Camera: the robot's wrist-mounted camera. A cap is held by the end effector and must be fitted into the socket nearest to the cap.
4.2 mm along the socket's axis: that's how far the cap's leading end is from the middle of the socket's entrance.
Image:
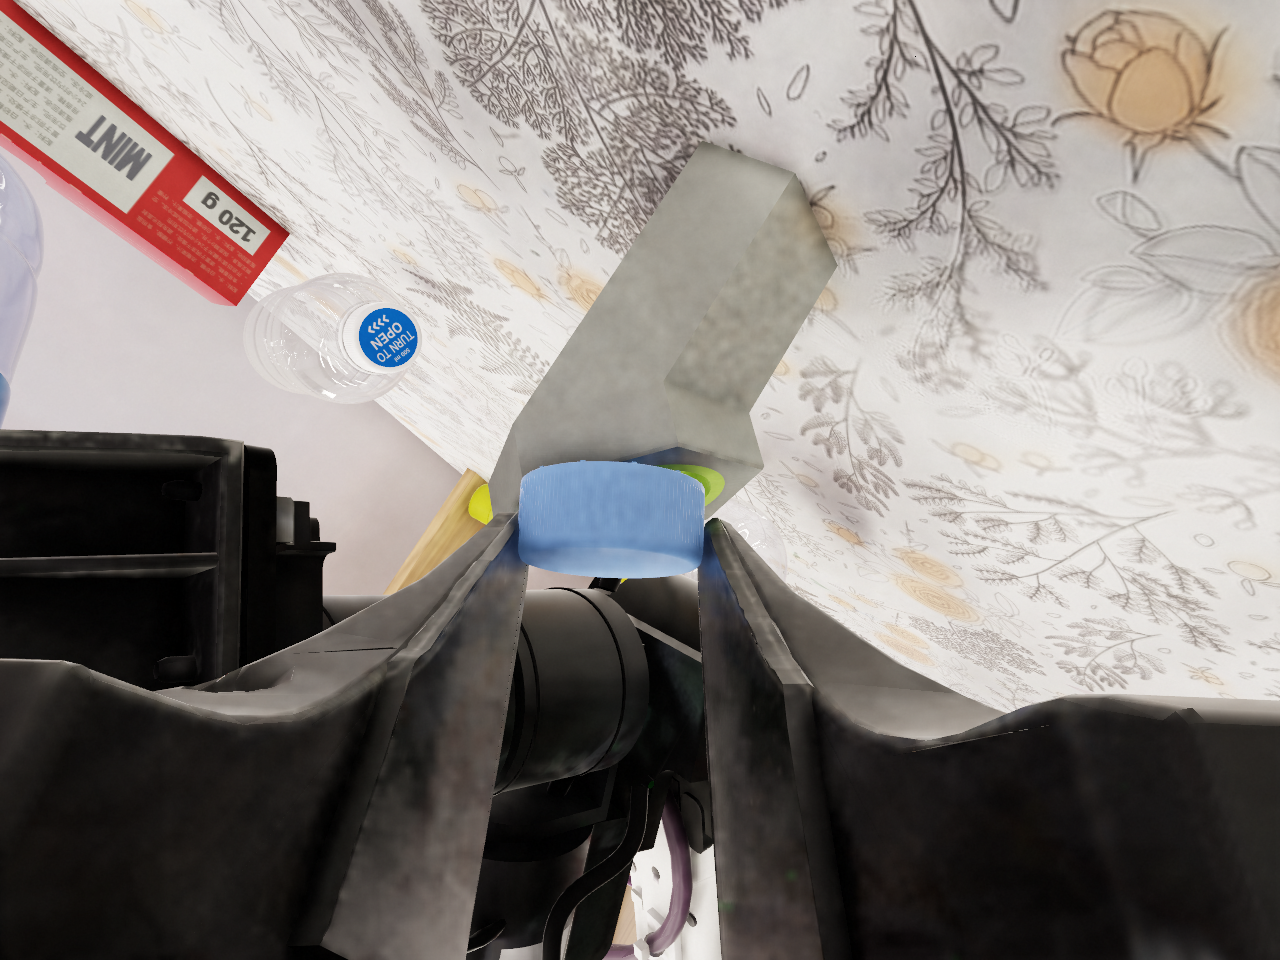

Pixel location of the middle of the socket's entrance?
[628, 505]

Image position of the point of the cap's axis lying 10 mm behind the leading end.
[610, 542]

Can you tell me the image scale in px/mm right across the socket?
4.8

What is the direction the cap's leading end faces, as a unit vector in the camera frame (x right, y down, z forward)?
[0.04, -0.96, 0.28]

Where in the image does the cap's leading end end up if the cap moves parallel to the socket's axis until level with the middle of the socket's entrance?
[608, 465]

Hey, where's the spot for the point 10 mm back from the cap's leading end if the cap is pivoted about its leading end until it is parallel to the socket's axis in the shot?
[624, 539]

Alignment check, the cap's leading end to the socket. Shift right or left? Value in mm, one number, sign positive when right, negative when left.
2.1

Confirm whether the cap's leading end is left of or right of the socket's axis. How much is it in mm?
2.1 mm left

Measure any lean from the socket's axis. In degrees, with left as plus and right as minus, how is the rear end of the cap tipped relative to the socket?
+14°

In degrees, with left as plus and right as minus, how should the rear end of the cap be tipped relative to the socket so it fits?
-14°

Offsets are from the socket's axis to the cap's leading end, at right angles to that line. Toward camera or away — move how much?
24.4 mm away from the camera.

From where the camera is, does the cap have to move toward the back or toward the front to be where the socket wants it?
back

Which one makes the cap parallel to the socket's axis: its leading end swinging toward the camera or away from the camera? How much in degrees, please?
4° away
